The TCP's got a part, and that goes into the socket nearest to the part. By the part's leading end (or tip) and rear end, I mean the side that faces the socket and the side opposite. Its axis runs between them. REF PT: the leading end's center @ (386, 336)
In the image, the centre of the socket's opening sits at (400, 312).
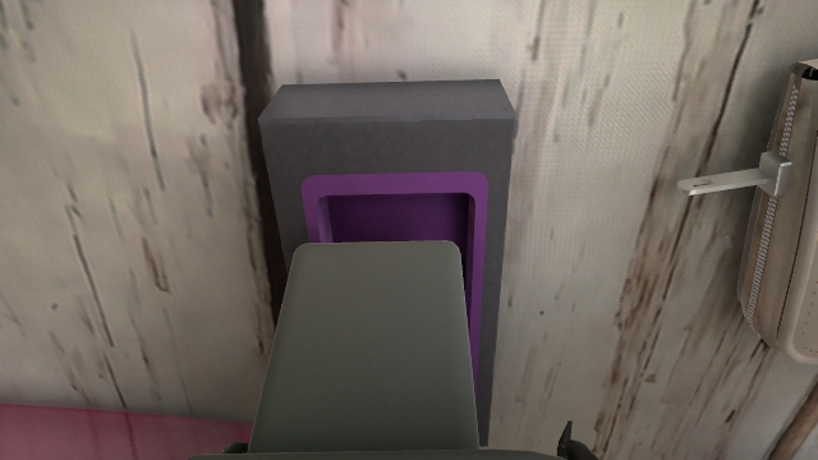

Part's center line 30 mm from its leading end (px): (381, 453)
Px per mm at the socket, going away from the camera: 2.8
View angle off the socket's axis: 41°
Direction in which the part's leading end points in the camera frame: [0.00, -0.67, 0.74]
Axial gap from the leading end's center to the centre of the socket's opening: 11.6 mm
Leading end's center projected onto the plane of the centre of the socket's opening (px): (387, 306)

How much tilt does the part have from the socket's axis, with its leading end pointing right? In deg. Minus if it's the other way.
-1

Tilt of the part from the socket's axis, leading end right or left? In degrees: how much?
Left, 1°

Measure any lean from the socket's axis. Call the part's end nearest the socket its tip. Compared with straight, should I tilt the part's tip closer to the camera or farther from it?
Farther from the camera.

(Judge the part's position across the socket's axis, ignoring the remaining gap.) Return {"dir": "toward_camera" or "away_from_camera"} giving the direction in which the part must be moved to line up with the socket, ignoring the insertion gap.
{"dir": "away_from_camera"}

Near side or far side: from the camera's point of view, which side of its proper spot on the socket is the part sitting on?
Near side

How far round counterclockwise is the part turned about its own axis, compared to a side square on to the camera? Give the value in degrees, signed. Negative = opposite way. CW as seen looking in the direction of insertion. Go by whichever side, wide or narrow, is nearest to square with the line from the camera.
5
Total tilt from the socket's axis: 10°
